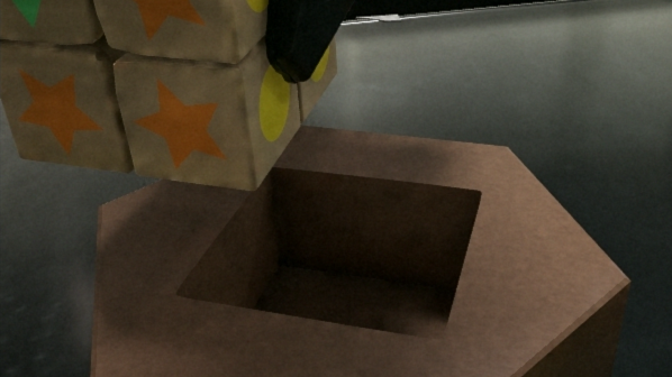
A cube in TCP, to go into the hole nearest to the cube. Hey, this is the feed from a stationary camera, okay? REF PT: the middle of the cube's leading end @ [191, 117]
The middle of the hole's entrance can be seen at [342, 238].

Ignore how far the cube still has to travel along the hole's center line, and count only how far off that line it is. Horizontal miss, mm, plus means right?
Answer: -29.0 mm

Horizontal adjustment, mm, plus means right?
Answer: 29.0 mm

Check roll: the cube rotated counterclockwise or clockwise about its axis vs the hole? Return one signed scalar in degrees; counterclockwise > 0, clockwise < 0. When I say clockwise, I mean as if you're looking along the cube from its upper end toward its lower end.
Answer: -1

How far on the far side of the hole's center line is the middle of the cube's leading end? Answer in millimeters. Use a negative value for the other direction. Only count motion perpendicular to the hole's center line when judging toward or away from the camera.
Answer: +16.8

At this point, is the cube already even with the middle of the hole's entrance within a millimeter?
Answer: No

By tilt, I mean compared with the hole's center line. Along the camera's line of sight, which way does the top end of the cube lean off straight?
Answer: Toward the camera

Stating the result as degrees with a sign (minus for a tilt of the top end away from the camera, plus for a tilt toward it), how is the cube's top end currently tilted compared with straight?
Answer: +2°
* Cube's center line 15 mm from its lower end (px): [180, 51]
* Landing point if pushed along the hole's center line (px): [205, 209]

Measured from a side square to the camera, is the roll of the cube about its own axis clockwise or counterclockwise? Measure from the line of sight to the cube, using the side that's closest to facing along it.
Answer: Clockwise
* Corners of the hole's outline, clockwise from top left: [270, 165], [483, 190], [442, 341], [172, 296]
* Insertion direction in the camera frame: [0.02, 0.85, 0.53]
